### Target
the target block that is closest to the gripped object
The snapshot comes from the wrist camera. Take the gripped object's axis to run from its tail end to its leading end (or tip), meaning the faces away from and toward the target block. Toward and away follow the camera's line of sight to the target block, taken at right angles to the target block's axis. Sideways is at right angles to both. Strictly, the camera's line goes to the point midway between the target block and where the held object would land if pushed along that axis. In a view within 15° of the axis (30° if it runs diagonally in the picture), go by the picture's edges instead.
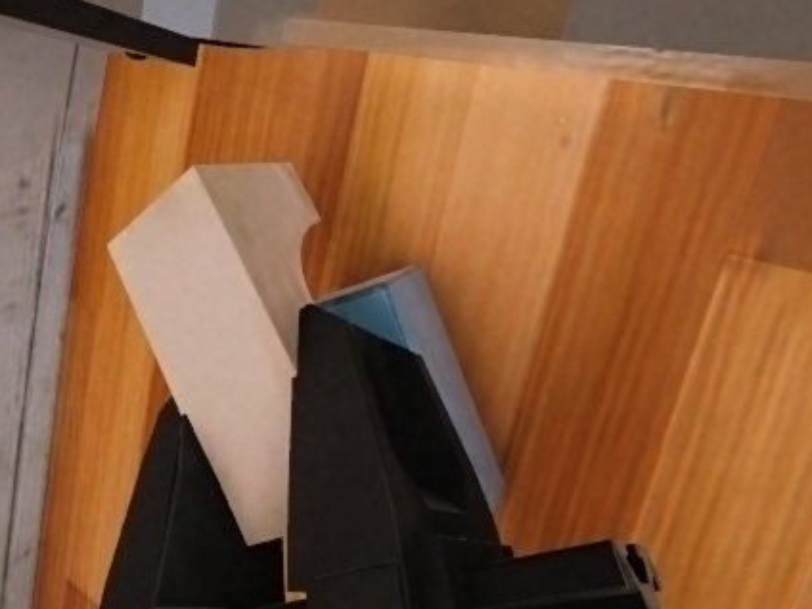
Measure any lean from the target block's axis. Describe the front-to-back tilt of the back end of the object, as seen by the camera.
Leaning away from the camera
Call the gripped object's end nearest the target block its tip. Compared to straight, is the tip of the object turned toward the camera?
Yes
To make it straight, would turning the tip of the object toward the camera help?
No
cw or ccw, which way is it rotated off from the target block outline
ccw
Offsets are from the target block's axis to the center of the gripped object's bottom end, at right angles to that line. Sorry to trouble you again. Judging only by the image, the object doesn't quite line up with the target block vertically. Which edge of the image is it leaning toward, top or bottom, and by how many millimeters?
Top, 28 mm
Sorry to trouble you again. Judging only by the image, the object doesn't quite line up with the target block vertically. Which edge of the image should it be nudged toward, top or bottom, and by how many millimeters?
Bottom, 28 mm
